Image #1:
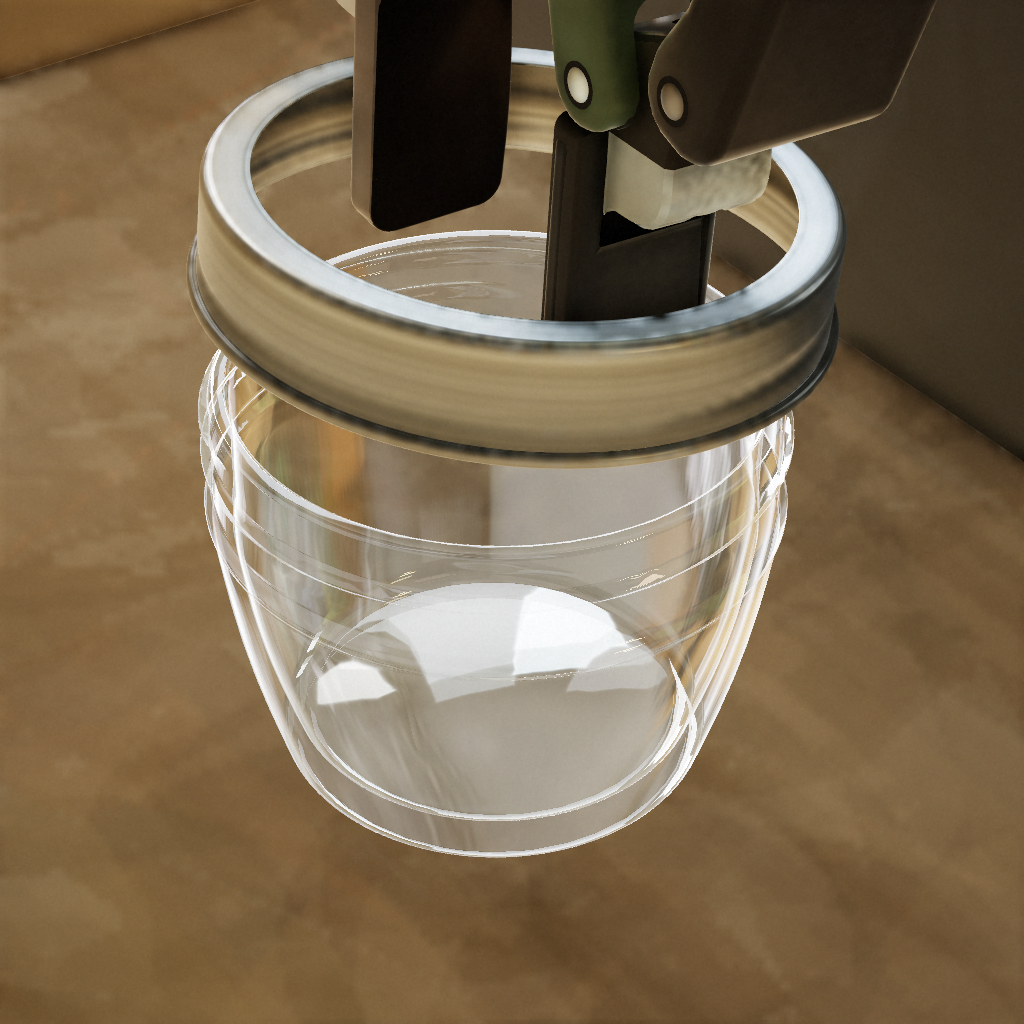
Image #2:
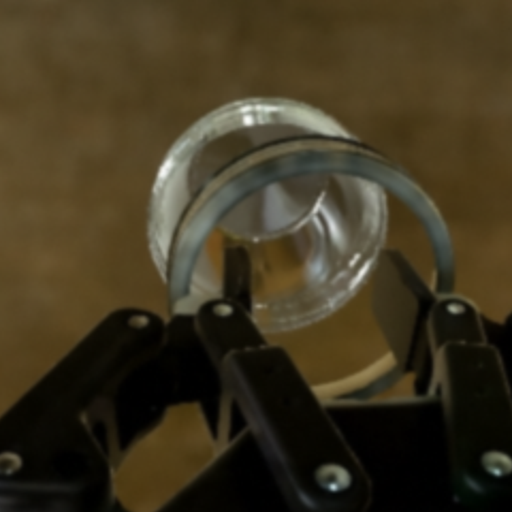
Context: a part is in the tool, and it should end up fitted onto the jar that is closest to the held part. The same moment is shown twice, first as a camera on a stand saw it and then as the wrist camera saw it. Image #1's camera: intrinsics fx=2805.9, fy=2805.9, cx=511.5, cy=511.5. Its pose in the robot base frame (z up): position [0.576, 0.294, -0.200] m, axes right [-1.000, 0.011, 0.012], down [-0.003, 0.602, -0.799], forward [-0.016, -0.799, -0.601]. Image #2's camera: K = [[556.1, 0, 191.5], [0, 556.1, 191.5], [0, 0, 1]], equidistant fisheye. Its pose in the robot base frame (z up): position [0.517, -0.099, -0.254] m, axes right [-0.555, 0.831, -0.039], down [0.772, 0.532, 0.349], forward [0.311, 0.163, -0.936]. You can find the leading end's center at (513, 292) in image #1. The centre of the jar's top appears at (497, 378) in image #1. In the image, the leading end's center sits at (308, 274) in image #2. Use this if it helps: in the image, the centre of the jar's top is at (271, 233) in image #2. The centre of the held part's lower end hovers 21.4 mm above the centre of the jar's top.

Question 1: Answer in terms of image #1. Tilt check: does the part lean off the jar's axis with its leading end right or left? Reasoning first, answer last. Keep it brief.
Leading end at (513, 292)
10 mm back along its center line: (520, 227)
If it were straight, that would be at (514, 229)
The difference has a component of 6.2 px right
At about 7.5 px/mm, that's 6.2 / 7.5 = 0.8 mm
Its tail end leans asin(0.8 / 10) = 5° that way, so its leading end points left
So: Left
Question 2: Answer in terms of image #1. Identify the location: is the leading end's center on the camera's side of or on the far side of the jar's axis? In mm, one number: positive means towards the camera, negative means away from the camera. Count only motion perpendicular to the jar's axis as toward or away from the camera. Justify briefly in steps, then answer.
Image #1: leading end at (513, 292), jar at (497, 378)
Image #2: leading end at (308, 274), jar at (271, 233)
Let g be the gap along the axis, d the offset away from image #1's camera, and s the offset to the right in image #1
s ≈ 2.1 mm
In image #1 it looks 11.7 mm out along the axis: 0.83 g + 0.56 d = 11.7
In image #2 it looks 15.2 mm out along the axis: 0.43 g - 0.68 d - 0.59 s = 15.2
Solving: g = 21.3 mm, d = -10.7 mm
So: 10.7
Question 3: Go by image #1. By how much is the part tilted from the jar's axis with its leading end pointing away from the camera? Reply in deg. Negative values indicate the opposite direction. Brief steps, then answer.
If it were straight, the part would be seen about 57° from end-on
It's seen about 61° from end-on
Its tail end leans 61 - 57 = 4° away from the camera, so its leading end points towards the camera
So: -4
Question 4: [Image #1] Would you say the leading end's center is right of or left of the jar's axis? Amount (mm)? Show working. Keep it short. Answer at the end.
Leading end at (513, 292), jar at (497, 378)
Gap along the axis ≈ 21.4 mm
Pushed straight on, it lands at (511, 422)
Its miss has a component of 14.8 px right
Scale that way ≈ 7.07 px/mm
Offset = 14.8 / 7.07 = 2.1 mm
So: Right, 2.1 mm
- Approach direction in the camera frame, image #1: [-0.01, 0.80, 0.60]
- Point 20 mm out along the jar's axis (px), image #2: (277, 260)
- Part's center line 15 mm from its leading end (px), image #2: (316, 295)
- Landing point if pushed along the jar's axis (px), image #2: (299, 244)
